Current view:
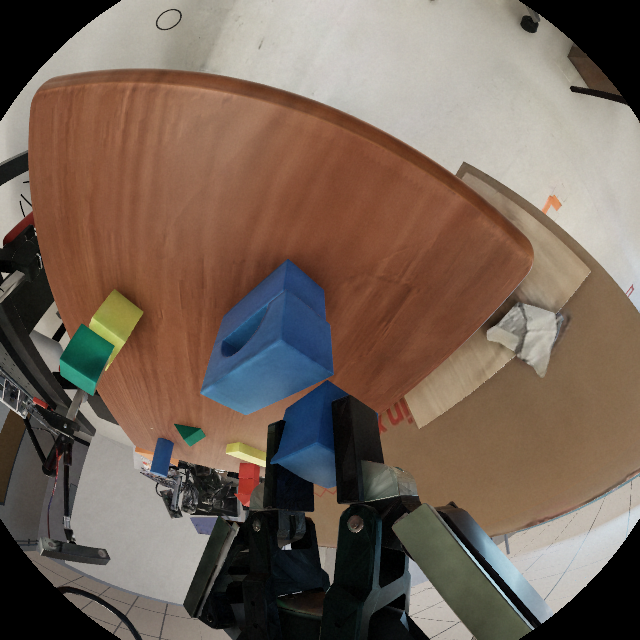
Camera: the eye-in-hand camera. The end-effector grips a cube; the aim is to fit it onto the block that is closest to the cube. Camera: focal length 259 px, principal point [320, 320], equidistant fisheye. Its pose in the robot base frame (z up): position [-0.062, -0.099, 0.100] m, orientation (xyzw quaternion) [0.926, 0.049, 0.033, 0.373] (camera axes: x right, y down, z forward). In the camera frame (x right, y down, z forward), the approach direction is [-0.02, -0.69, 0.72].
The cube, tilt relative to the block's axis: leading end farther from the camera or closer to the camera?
farther

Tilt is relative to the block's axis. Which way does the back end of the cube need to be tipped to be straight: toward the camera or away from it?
The back end needs to be tipped away from the camera.

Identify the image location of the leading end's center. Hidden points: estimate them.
[331, 411]

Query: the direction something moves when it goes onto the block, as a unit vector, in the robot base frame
[0.00, 0.00, -1.00]

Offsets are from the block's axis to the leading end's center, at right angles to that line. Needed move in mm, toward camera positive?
6 mm

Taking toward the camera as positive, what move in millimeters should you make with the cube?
6 mm

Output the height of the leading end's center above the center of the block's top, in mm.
8

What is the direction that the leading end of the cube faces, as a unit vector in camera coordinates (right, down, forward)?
[0.13, -0.53, 0.84]

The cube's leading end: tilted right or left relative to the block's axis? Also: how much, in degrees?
10 deg right

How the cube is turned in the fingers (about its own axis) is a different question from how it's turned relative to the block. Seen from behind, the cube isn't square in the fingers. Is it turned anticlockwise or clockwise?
anticlockwise

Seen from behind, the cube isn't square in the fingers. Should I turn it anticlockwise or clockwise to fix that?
clockwise

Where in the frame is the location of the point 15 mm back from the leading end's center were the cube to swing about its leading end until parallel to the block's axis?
[332, 443]

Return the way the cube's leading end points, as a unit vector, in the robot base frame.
[0.18, -0.18, -0.97]

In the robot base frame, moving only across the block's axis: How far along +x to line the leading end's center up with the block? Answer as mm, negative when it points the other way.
-32

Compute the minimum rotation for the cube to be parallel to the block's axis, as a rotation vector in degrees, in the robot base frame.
[10, 10, 0]

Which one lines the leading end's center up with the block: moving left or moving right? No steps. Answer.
left

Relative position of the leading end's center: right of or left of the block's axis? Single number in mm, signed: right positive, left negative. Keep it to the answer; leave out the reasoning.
+32

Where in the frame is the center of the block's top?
[259, 387]

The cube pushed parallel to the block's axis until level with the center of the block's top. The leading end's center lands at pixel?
[330, 396]

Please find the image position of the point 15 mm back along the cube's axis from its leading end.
[327, 440]

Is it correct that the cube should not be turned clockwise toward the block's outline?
No

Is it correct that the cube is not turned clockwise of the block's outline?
Yes
